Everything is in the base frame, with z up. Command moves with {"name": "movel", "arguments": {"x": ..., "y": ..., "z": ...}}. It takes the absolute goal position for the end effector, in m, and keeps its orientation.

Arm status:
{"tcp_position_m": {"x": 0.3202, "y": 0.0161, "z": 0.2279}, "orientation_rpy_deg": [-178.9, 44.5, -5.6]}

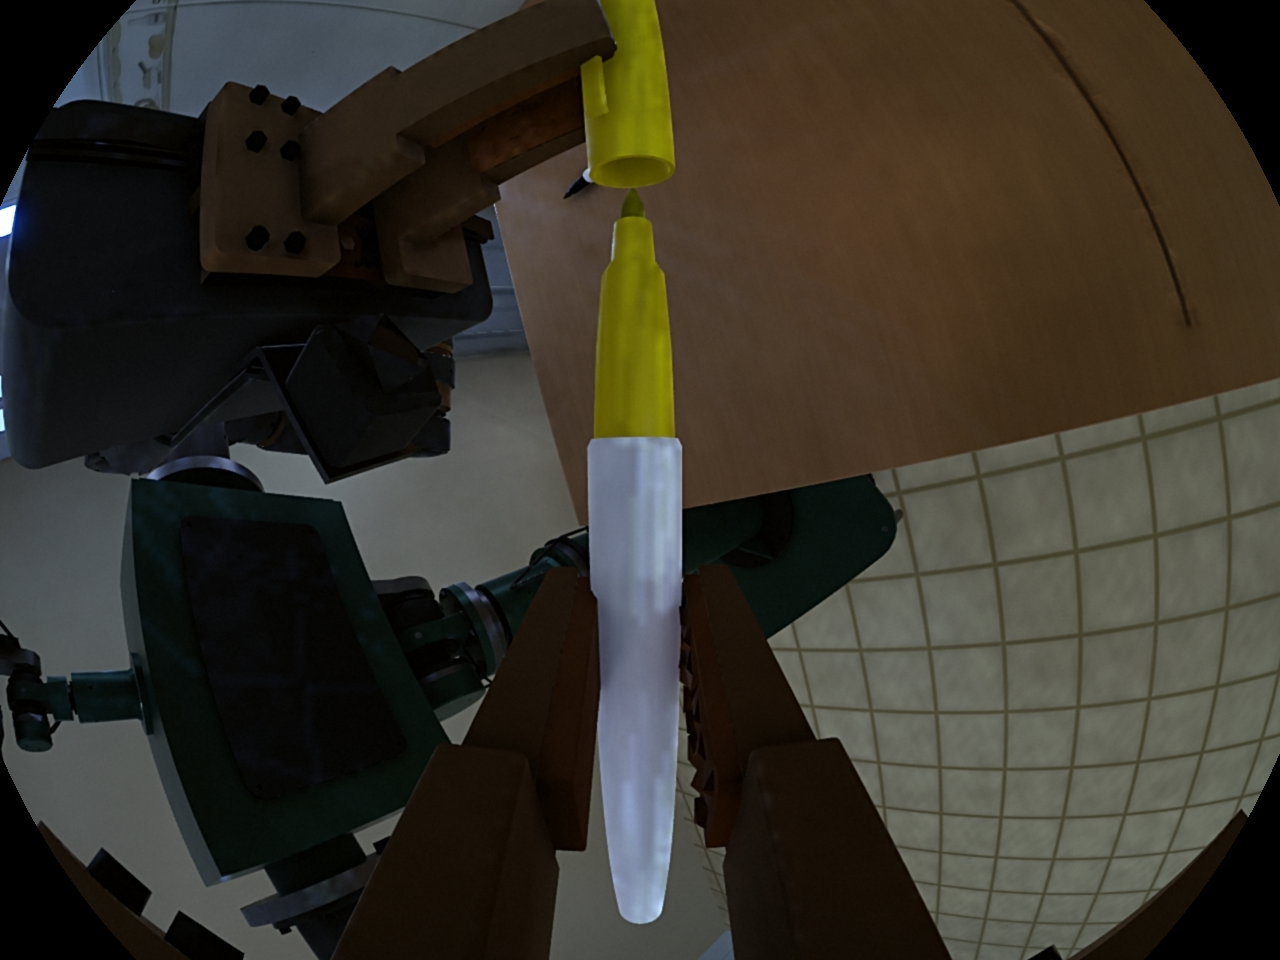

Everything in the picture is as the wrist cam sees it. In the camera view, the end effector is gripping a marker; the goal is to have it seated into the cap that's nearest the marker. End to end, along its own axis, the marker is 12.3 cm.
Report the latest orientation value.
[-178.9, 44.5, -5.6]
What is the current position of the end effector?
{"x": 0.3202, "y": 0.0161, "z": 0.2279}
